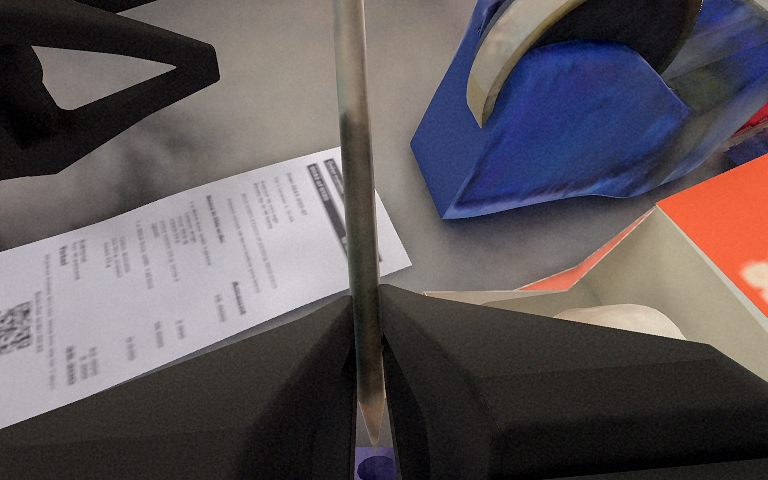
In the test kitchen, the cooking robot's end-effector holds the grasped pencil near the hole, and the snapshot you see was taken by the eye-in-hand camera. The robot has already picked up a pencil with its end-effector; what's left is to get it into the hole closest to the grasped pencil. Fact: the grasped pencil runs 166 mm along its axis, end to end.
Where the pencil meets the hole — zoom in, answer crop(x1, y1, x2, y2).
crop(300, 310, 470, 480)
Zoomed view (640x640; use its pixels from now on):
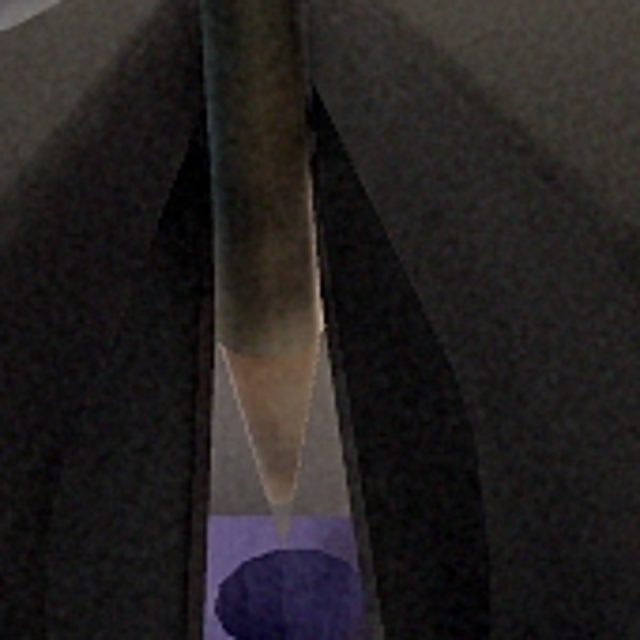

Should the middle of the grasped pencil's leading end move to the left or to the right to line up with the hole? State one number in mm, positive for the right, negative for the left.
0

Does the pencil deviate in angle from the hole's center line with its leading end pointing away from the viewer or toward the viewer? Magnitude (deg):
1.2 degrees toward

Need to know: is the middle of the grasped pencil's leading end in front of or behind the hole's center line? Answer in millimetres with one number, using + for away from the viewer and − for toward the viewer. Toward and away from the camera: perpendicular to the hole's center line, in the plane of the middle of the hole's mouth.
+3

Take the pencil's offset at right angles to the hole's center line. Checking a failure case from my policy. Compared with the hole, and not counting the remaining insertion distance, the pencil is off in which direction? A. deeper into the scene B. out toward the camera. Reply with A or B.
A

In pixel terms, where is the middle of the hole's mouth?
[289, 597]

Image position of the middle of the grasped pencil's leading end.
[284, 550]

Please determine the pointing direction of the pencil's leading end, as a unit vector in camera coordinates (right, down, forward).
[0.06, 1.00, 0.03]

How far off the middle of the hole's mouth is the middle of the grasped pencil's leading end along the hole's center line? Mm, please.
1 mm

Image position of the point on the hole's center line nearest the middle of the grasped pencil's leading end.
[288, 582]

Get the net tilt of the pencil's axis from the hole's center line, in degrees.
1.2
